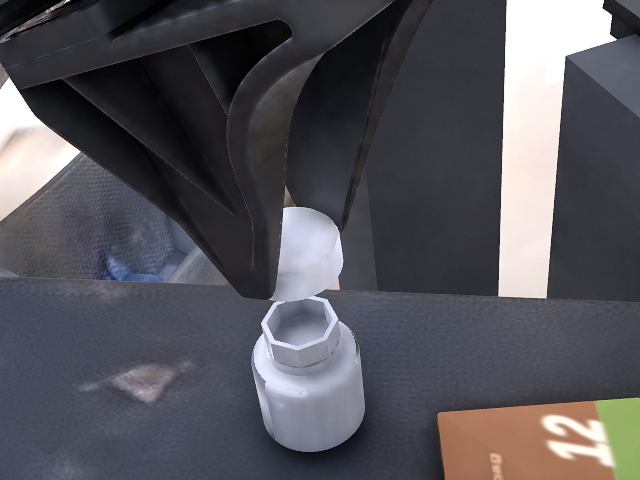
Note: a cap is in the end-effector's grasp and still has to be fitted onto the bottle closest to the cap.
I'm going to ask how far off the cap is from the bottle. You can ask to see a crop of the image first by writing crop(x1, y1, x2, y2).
crop(180, 210, 380, 410)
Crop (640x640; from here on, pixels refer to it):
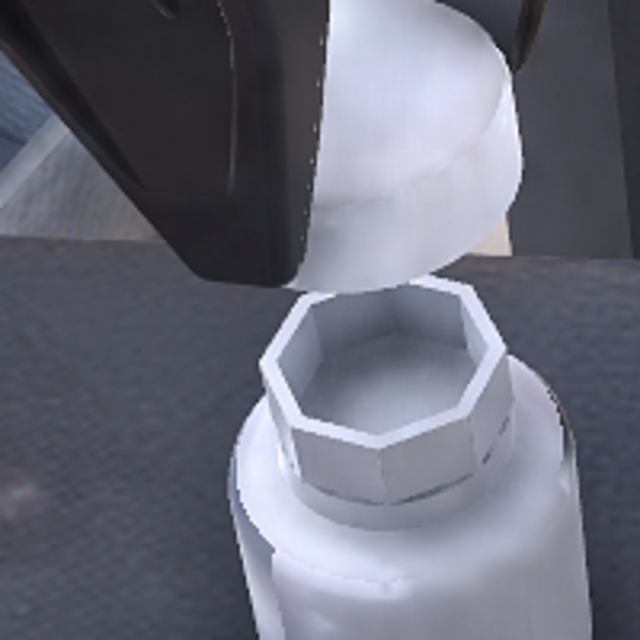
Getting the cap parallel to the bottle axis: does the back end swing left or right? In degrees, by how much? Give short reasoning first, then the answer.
Lower end at [363, 190]
10 mm back along its center line: [343, 101]
If it were straight, that would be at [347, 101]
The difference has a component of 3.1 px left
At about 12.31 px/mm, that's 3.1 / 12.31 = 0.3 mm
Its back end leans asin(0.3 / 10) = 2° that way, so its lower end points right
Answer: right, 2°
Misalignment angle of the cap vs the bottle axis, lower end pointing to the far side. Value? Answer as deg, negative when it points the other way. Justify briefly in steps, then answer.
If it were straight, the cap would be seen about 47° from end-on
It's seen about 48° from end-on
Its back end leans 48 - 47 = 1° to the far side, so its lower end points to the near side
Answer: -1
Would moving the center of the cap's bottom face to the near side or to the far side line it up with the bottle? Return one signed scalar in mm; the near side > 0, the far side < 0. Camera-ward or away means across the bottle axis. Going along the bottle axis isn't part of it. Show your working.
Lower end at [363, 190], bottle at [381, 354]
Gap along the axis ≈ 21.4 mm
Pushed straight on, it lands at [394, 363]
Its miss has a component of 10.9 px to the near side
Scale that way ≈ 8.24 px/mm
Offset = 10.9 / 8.24 = 1.3 mm
Answer: -1.3
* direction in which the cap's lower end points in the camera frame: [0.14, 0.74, 0.66]
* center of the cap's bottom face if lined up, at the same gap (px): [349, 181]
